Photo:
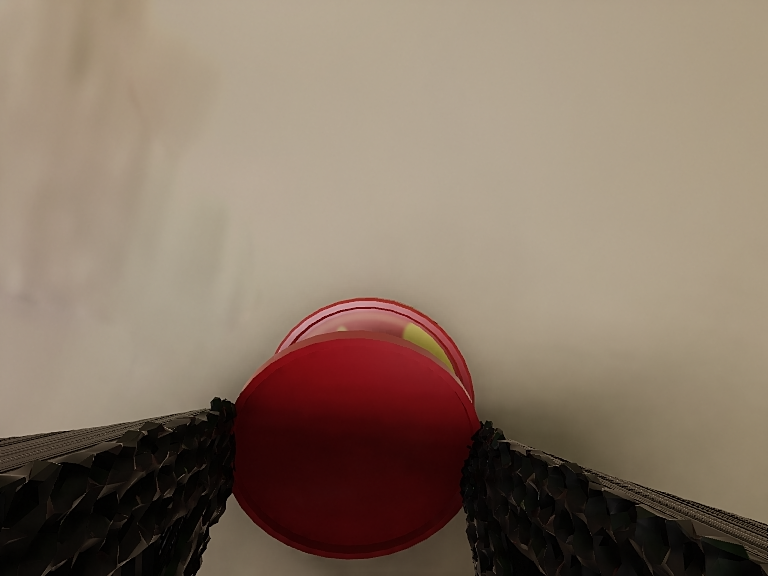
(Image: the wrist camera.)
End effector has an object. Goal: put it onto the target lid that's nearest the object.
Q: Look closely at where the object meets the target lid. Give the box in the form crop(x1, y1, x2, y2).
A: crop(140, 146, 570, 576)
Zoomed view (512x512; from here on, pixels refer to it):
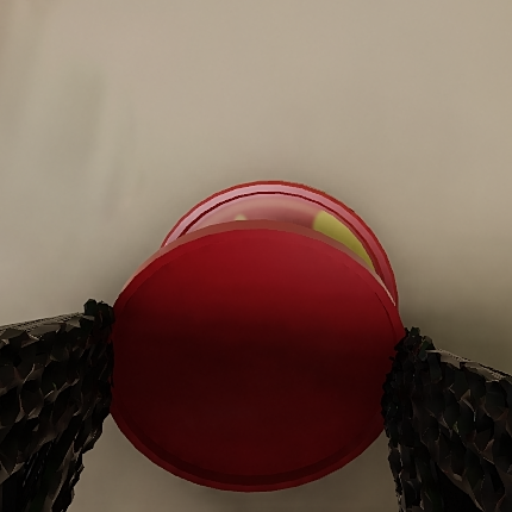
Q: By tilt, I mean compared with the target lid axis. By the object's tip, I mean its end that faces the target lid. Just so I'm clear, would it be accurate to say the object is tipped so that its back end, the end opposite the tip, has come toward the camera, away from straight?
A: No
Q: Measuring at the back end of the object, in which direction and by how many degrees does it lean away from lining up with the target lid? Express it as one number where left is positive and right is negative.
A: -10°
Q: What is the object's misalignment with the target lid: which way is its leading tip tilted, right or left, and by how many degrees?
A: Left, 10 degrees
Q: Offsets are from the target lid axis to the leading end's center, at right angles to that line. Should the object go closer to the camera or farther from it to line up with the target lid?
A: Closer
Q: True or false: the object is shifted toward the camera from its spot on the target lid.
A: False
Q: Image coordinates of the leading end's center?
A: [255, 354]
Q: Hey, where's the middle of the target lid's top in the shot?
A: [270, 308]
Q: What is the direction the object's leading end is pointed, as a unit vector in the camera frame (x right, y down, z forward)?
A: [-0.05, -0.29, 0.96]
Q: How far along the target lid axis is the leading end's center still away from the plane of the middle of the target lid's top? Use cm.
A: 1.4 cm
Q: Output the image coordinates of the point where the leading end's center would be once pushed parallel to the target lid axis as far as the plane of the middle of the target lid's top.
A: [264, 328]
